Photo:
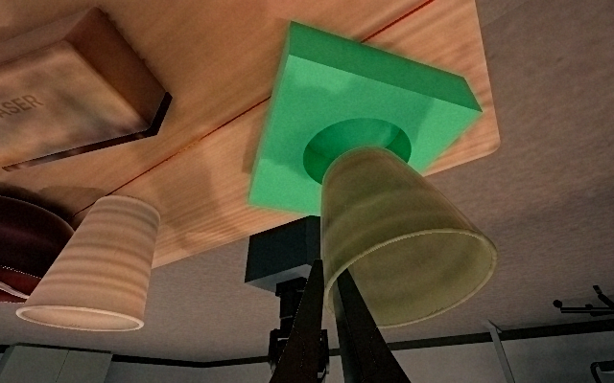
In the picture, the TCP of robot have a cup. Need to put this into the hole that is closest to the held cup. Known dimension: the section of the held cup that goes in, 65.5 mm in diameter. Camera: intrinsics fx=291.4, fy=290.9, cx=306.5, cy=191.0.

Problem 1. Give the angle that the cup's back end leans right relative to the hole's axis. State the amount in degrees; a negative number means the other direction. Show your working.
Leading end at [361, 178]
50 mm back along its center line: [386, 235]
If it were straight, that would be at [371, 247]
The difference has a component of 16.2 px right
At about 1.84 px/mm, that's 16.2 / 1.84 = 8.8 mm
Its back end leans asin(8.8 / 50) = 10° that way, so its leading end points left
Answer: +10
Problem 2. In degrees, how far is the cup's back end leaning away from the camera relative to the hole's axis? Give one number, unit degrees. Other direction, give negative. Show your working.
If it were straight, the cup would be seen about 53° from end-on
It's seen about 42° from end-on
Its back end leans 53 - 42 = 11° toward the camera, so its leading end points away from the camera
Answer: -11
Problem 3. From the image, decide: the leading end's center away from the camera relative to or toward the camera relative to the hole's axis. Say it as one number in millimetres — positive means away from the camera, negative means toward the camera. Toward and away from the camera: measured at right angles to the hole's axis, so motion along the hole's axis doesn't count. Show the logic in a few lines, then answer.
Leading end at [361, 178], hole at [356, 159]
Gap along the axis ≈ 8.1 mm
Pushed straight in, it lands at [360, 169]
Its miss has a component of 10.4 px away from the camera
Scale that way ≈ 0.95 px/mm
Offset = 10.4 / 0.95 = 10.9 mm
Answer: +10.9
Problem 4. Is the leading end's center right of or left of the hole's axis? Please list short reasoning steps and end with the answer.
Leading end at [361, 178], hole at [356, 159]
Gap along the axis ≈ 8.1 mm
Pushed straight in, it lands at [360, 169]
Its miss has a component of 2.6 px right
Scale that way ≈ 1.51 px/mm
Offset = 2.6 / 1.51 = 1.7 mm
Answer: right
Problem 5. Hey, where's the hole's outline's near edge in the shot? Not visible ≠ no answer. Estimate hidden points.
[350, 119]
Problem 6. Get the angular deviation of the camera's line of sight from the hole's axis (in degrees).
49°
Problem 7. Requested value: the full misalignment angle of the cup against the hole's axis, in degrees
16°
